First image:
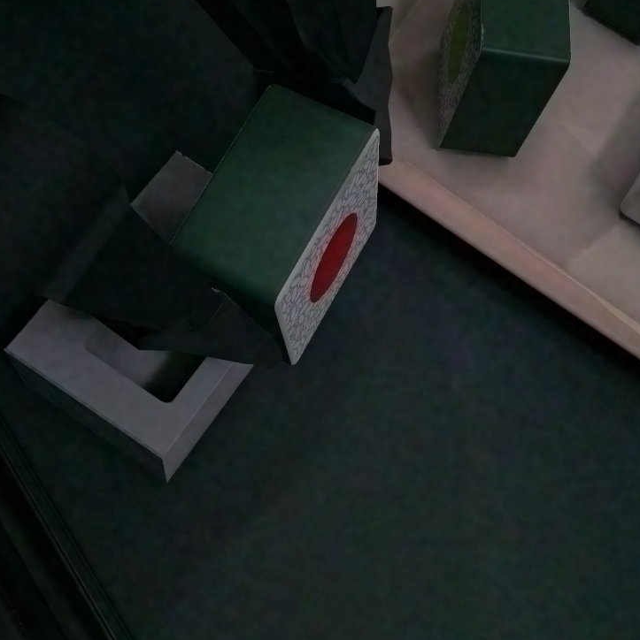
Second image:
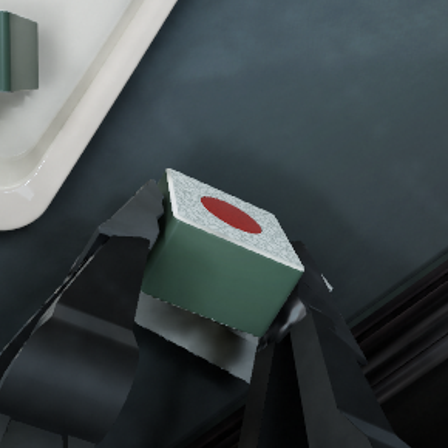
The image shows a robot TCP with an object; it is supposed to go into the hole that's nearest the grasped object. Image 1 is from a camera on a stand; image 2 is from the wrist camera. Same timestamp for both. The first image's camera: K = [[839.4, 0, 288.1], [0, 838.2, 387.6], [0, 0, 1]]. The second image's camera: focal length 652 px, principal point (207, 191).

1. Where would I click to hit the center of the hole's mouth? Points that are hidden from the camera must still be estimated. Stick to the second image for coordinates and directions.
(228, 290)
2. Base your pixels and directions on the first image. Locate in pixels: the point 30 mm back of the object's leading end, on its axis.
(276, 210)
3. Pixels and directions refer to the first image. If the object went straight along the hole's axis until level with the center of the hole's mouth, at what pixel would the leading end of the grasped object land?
(293, 286)
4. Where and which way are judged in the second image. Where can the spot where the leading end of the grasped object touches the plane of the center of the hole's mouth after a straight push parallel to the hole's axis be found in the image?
(204, 214)
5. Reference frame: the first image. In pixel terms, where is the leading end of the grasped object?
(295, 275)
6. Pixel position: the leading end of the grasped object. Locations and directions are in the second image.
(205, 218)
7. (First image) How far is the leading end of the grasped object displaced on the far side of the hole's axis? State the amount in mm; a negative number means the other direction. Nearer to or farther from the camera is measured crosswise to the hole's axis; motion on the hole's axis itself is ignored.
7.7
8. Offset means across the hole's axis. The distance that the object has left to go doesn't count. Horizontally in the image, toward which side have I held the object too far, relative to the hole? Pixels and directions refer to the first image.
The right.
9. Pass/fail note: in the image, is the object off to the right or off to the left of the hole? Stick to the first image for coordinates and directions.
Off to the right
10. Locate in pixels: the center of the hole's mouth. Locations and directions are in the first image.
(179, 307)
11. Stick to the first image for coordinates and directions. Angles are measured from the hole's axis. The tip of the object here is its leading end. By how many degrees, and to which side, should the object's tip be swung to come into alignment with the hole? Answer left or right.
12 degrees, left
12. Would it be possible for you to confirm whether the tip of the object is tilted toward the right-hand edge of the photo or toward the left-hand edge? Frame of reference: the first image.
It is tilted toward the right-hand edge.
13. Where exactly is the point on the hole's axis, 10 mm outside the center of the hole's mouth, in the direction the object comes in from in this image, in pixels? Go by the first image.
(177, 288)
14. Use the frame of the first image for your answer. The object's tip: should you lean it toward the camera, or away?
toward
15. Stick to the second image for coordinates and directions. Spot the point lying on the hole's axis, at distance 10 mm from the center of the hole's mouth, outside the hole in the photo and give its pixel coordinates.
(231, 300)
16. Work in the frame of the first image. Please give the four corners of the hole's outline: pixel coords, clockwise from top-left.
(188, 216), (272, 270), (168, 406), (81, 346)
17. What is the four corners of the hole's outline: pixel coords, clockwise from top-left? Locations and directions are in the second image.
(194, 229), (298, 289), (261, 347), (157, 291)
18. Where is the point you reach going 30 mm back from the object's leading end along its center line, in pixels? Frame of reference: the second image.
(220, 267)
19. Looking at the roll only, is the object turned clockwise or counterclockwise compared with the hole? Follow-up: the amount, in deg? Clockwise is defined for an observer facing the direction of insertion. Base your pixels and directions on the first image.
counterclockwise, 4°
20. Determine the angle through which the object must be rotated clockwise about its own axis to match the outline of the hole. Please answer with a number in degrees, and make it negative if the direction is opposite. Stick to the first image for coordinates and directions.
4
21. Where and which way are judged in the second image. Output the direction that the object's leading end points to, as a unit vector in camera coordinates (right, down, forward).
[-0.12, -0.38, 0.92]
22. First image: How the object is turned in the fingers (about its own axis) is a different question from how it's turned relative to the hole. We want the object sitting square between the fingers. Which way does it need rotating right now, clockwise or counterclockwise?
It needs rotating clockwise, by 3°.
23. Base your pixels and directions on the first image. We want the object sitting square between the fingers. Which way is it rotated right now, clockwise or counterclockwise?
Right now it's rotated counterclockwise, by 3°.
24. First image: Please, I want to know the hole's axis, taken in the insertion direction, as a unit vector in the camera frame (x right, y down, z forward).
[-0.10, 0.31, 0.95]
